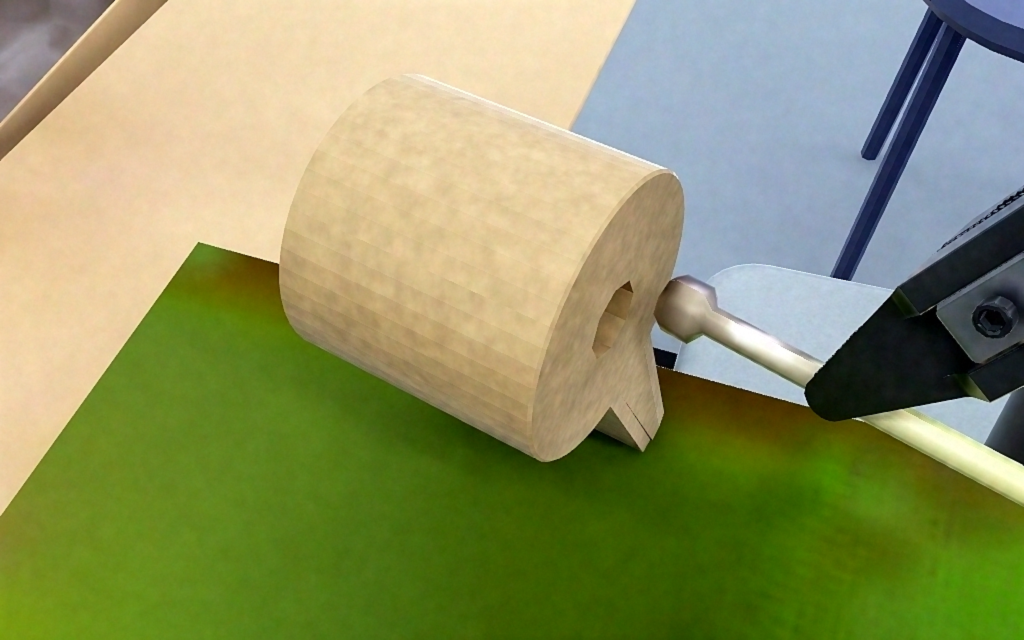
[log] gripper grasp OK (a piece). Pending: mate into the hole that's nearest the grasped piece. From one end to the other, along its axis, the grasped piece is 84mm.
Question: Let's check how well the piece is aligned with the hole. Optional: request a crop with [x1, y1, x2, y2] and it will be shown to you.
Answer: [450, 130, 810, 490]
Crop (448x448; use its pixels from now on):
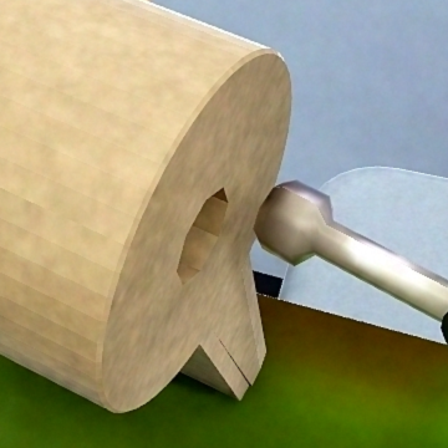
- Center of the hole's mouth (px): [203, 236]
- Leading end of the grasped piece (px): [270, 209]
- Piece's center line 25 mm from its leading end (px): [424, 290]
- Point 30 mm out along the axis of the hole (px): [400, 324]
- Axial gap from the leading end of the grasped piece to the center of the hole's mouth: 6 mm
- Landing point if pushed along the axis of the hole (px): [236, 194]
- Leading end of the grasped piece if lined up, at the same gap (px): [238, 252]

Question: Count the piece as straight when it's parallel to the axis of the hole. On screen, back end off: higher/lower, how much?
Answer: Lower, 4°

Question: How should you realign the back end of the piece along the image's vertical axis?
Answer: Tilt it up

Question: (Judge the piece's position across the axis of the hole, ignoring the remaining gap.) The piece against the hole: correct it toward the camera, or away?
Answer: toward the camera

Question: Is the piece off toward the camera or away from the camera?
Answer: away from the camera

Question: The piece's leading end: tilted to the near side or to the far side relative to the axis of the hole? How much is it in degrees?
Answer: Far side, 5°

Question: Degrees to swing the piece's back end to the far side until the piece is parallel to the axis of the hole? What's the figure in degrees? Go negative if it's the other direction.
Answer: 5
